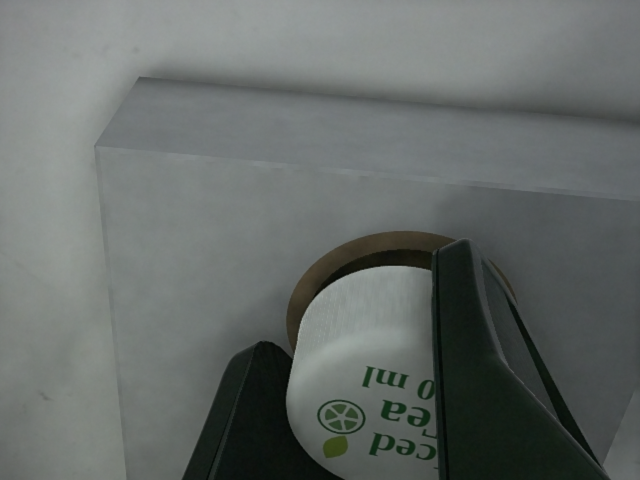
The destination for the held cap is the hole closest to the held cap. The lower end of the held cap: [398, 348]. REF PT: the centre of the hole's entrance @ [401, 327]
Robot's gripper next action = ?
Swing the held cap's tail end 4° to the right, pivoting on its leading end. Move the held cap 0.6 mm to the right and 4.8 mm further from the camera. Then push it straight in.

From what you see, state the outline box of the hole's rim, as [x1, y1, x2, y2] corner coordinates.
[306, 249, 497, 395]

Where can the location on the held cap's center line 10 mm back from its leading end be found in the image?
[395, 395]

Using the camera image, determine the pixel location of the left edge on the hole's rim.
[307, 331]

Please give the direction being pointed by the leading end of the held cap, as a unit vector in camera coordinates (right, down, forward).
[0.13, -0.54, 0.83]

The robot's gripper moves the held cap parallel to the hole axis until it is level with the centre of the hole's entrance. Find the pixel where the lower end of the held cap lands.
[396, 305]
